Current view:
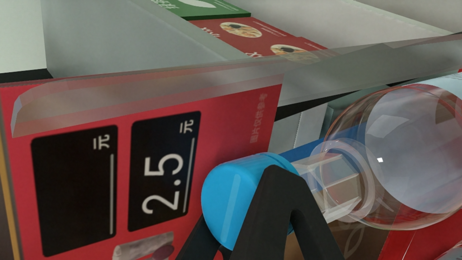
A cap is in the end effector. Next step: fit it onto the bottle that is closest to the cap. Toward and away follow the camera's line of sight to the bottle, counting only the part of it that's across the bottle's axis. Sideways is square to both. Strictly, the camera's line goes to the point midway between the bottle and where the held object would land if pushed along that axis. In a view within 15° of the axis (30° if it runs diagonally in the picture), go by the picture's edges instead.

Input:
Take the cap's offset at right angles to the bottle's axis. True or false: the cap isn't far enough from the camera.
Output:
False

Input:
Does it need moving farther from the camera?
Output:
No.

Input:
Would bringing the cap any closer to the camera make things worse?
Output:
No

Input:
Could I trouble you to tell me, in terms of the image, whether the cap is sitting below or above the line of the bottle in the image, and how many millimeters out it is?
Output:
Above, 4.2 mm

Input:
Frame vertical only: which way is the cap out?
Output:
Toward the top

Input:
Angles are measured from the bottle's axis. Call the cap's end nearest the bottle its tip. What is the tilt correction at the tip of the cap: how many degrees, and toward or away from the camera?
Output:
13° toward the camera

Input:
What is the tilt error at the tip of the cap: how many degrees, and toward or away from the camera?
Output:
13° away from the camera

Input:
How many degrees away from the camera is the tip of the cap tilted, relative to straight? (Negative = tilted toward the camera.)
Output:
13°
